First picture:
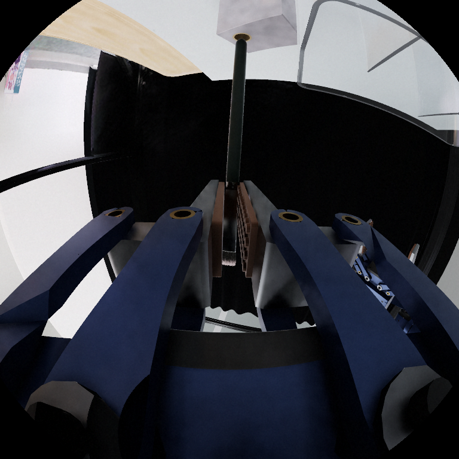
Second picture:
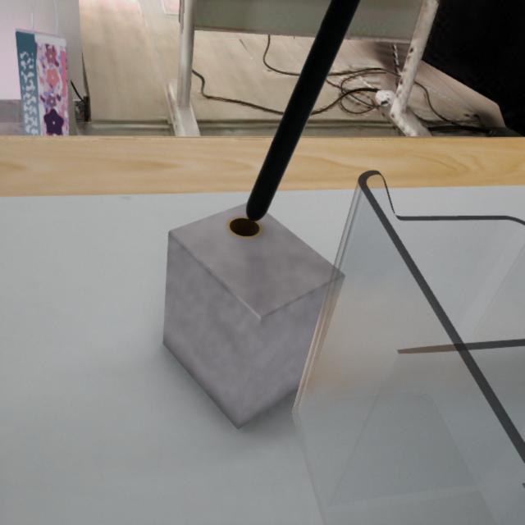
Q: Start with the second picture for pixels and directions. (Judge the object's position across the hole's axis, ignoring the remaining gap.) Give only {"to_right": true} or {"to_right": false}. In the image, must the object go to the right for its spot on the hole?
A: {"to_right": false}
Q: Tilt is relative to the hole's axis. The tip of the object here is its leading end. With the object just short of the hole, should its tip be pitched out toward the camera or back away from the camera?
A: Back away from the camera
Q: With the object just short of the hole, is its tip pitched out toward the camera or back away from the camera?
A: Out toward the camera
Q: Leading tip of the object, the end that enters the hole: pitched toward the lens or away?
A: Toward the lens
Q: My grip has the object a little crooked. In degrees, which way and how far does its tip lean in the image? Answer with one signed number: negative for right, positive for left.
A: 11°
